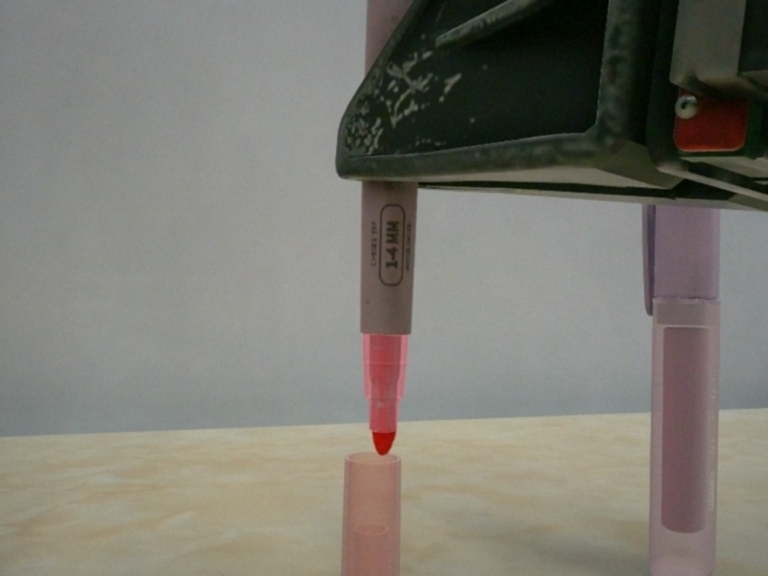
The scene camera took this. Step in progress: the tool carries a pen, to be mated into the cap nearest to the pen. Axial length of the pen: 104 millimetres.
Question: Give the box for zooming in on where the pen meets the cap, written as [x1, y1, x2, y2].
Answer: [280, 300, 460, 480]
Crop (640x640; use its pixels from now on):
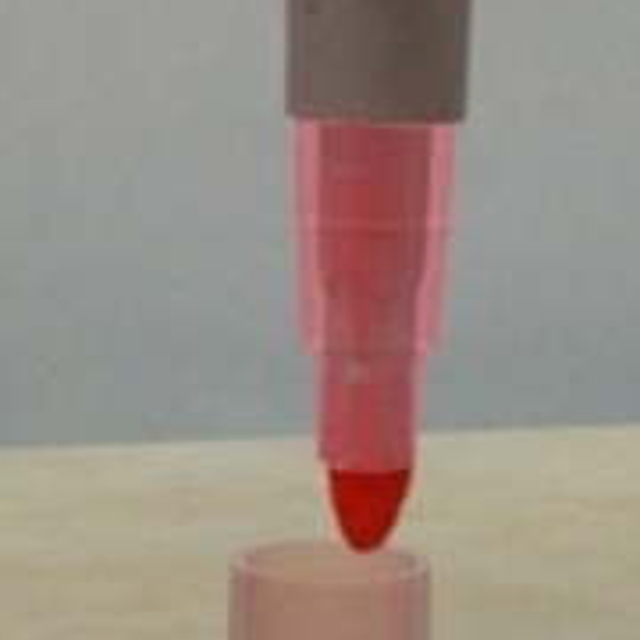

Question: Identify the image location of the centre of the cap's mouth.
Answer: [330, 559]

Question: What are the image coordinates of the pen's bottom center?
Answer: [364, 554]

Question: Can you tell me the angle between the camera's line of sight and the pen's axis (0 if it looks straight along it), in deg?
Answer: 77.1 degrees

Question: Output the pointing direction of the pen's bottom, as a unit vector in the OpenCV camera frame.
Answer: [-0.03, 1.00, -0.01]

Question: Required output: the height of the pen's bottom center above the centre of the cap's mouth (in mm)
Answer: 1.7 mm

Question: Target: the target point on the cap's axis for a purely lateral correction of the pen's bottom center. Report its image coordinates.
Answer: [331, 532]

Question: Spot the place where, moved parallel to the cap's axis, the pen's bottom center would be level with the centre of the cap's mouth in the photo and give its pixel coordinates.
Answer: [363, 582]

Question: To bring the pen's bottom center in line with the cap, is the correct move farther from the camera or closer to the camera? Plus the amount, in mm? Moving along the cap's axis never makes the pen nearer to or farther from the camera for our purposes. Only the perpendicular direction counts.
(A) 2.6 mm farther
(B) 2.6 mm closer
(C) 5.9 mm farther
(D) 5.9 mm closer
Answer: C

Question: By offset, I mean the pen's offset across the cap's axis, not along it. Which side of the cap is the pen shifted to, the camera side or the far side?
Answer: The camera side, 5.9 mm.

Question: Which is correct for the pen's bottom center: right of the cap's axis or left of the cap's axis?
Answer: Right

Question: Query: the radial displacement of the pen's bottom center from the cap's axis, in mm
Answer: 6.3 mm
